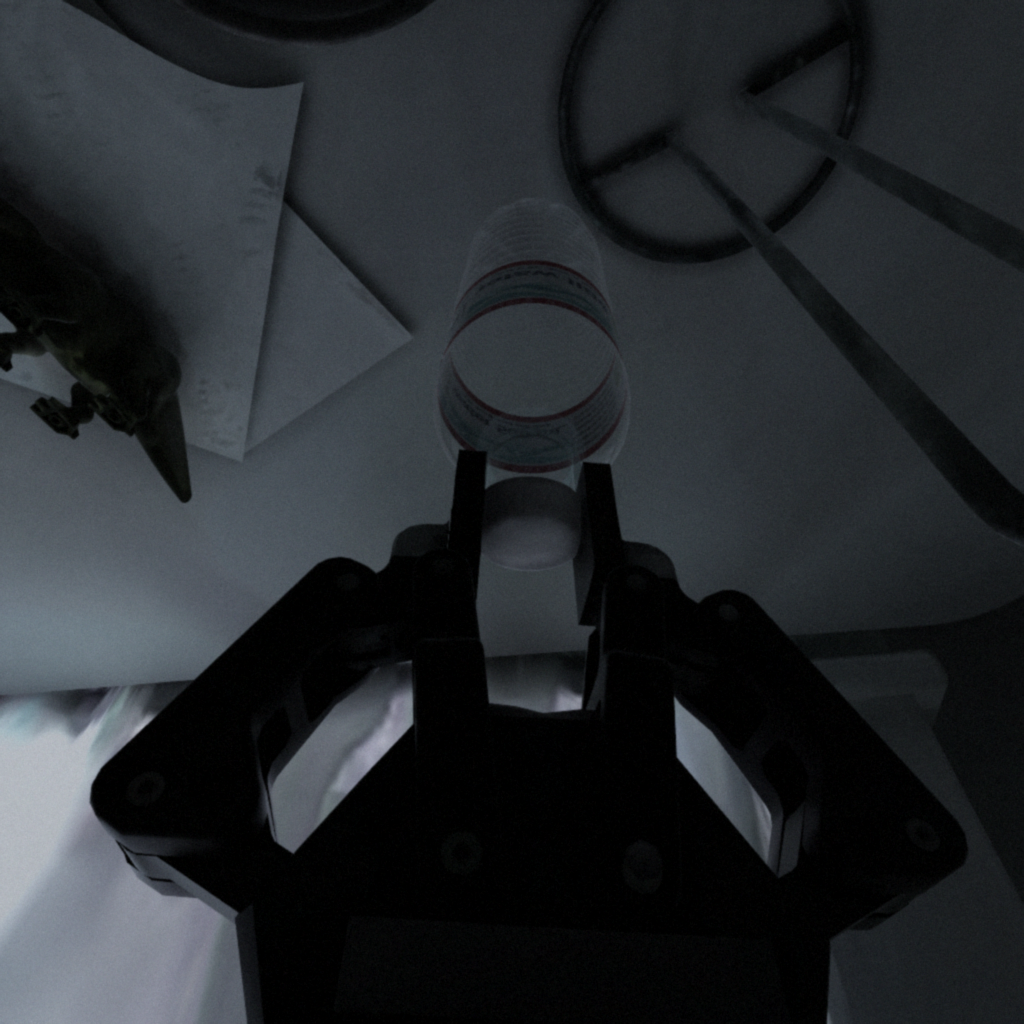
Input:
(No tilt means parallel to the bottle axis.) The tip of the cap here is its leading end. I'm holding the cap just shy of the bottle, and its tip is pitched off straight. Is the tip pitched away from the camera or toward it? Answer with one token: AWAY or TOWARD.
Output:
TOWARD
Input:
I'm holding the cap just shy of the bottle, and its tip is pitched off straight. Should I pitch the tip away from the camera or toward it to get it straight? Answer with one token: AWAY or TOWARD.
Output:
AWAY
